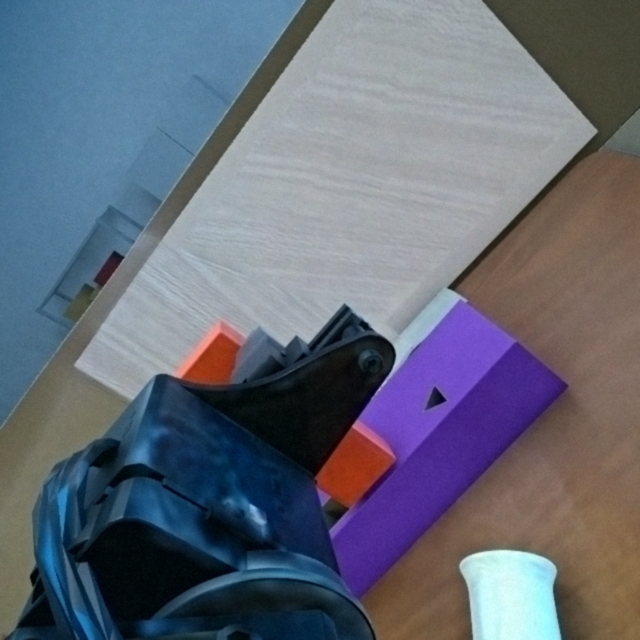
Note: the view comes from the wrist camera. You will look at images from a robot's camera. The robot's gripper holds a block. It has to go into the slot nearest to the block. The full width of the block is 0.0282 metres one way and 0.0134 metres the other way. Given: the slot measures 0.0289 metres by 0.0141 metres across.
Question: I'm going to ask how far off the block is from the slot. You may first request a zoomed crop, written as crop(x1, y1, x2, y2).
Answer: crop(140, 240, 530, 630)
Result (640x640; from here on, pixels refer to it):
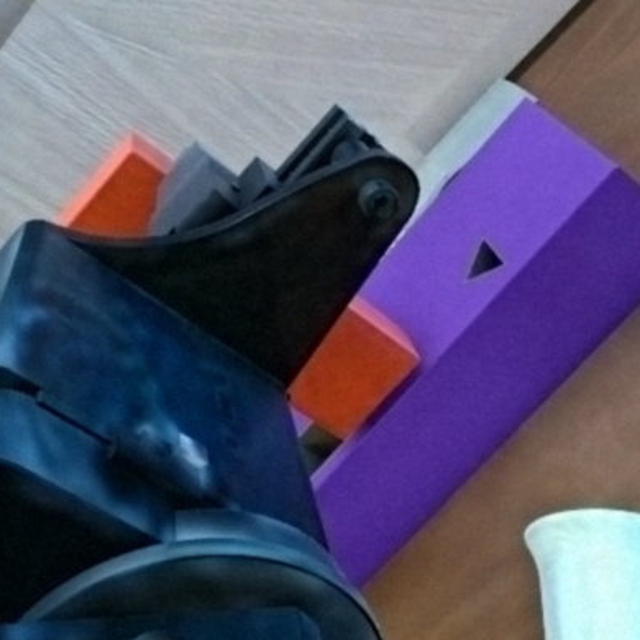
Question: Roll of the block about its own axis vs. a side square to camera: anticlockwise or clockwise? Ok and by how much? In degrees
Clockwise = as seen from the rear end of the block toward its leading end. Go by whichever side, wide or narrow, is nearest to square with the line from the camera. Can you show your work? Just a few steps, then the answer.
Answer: Across its leading end, its midline runs from x=337, y=424 to x=413, y=344
Square to the camera, that would run from x=344, y=434 to x=405, y=336
So it's rolled about 20° clockwise
So: clockwise, 20°
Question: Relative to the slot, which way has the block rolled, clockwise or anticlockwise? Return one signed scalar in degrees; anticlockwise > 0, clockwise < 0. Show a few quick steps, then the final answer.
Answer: Across its leading end, its midline runs from x=337, y=424 to x=413, y=344
Matched to the slot, that would run from x=337, y=422 to x=414, y=346
So it's rolled about 3° anticlockwise
So: 3
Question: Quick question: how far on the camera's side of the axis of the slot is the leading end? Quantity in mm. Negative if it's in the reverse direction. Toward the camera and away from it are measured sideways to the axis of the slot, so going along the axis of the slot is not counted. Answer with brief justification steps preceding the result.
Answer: Leading end at x=375, y=384, slot at x=333, y=425
Gap along the axis ≈ 4.1 mm
Pushed straight in, it lands at x=386, y=391
Its miss has a component of 34.2 px nearer to the camera
Scale that way ≈ 2.39 px/mm
Offset = 34.2 / 2.39 = 14.3 mm
So: 14.3
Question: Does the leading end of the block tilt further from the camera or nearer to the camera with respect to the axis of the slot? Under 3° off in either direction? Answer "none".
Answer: none
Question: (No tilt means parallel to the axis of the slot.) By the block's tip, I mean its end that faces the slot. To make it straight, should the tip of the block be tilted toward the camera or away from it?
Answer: The tip should be tilted 2° away from the camera.
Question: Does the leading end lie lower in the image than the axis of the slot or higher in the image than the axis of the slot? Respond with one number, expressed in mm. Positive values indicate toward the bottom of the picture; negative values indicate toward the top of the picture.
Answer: -13.8
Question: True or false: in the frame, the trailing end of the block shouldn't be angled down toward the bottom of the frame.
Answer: False
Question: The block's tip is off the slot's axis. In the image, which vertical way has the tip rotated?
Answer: Down
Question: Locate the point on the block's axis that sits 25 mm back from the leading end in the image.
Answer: x=302, y=334
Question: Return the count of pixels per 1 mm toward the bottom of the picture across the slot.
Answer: 4.0
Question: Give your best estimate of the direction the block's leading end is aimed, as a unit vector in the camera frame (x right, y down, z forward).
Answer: [0.73, 0.59, 0.35]
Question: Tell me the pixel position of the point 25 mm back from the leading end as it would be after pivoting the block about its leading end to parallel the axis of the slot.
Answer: x=300, y=343
